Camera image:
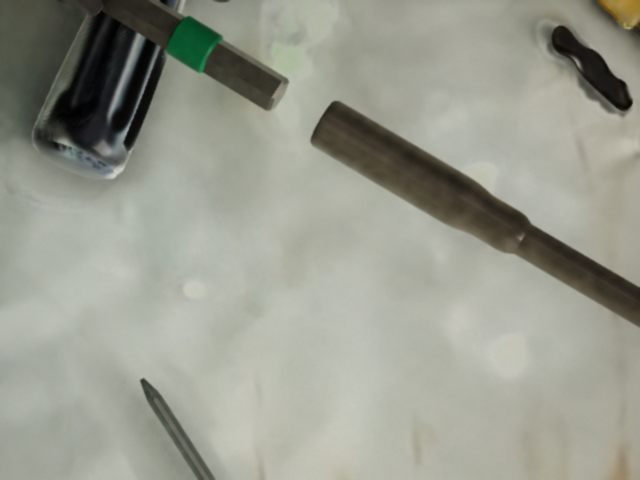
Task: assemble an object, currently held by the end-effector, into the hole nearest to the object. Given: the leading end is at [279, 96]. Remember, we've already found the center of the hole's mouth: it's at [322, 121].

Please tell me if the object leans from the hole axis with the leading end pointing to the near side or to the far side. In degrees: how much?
0°

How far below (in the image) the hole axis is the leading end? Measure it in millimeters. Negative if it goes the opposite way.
-0.1

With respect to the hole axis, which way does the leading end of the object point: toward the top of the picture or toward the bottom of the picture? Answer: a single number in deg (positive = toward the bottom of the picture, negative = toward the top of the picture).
1

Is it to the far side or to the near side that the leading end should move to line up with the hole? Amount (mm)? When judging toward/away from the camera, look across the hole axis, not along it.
far side, 5.6 mm
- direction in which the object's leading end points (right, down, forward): [0.85, 0.52, -0.12]
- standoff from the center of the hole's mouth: 10.8 mm
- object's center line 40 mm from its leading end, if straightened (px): [134, 11]
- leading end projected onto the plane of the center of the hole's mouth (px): [319, 119]
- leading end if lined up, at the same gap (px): [283, 98]
